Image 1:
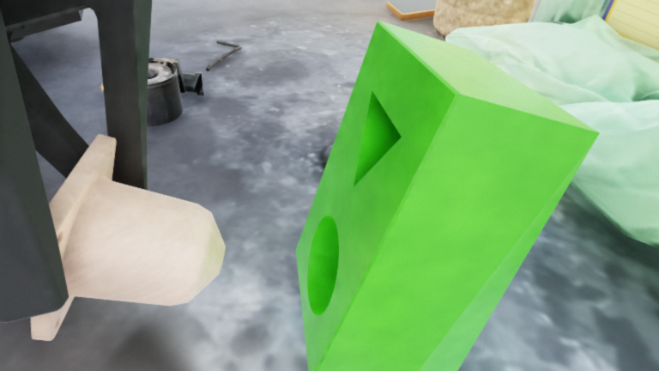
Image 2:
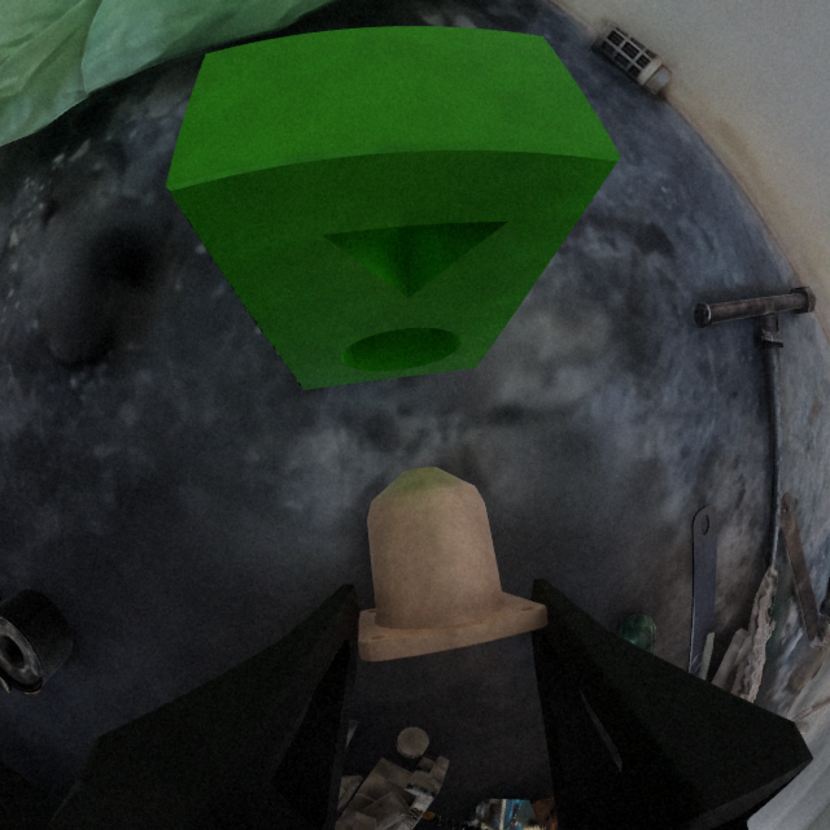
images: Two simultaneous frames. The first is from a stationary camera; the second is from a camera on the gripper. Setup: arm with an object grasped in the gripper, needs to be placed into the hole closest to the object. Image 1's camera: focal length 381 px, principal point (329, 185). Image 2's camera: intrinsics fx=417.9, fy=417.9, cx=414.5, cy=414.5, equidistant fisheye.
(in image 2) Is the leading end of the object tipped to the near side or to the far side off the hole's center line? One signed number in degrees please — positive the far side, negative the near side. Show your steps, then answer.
Leading end at (419, 470)
30 mm back along its center line: (436, 584)
If it were straight, that would be at (436, 582)
The difference has a component of 2.4 px to the near side
At about 0.84 px/mm, that's 2.4 / 0.84 = 2.9 mm
Its back end leans asin(2.9 / 30) = 6° that way, so its leading end points to the far side
So: 6

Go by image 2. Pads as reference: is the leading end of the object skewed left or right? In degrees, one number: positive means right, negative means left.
-7

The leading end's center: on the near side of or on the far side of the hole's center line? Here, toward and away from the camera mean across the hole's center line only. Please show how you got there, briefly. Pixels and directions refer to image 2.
Image 2: leading end at (419, 470), hole at (401, 352)
Image 1: leading end at (221, 260), hole at (321, 263)
Let g be the gap along the axis, d the offset away from image 2's camera, and s the offset to the right in image 2
s ≈ 0.1 mm
In image 2 it looks 31.1 mm out along the axis: 0.94 g + 0.33 d = 31.1
In image 1 it looks 2.2 mm across the axis (down is positive): 0.77 d + 0.64 s = 2.2
Solving: g = 32.1 mm, d = 2.8 mm
So: far side
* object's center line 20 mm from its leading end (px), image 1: (152, 247)
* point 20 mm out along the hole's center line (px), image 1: (261, 257)
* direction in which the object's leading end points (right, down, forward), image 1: [0.91, 0.25, 0.33]
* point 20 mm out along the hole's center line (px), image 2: (412, 424)
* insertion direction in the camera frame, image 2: [-0.15, -0.97, 0.18]
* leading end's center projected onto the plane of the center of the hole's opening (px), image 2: (402, 355)
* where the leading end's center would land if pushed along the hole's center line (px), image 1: (319, 270)

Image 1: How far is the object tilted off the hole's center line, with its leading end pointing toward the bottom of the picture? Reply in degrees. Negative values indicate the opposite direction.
4

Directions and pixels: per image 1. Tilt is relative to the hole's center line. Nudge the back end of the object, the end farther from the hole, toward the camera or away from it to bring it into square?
Away from it

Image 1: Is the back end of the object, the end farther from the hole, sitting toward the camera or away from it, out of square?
Toward the camera
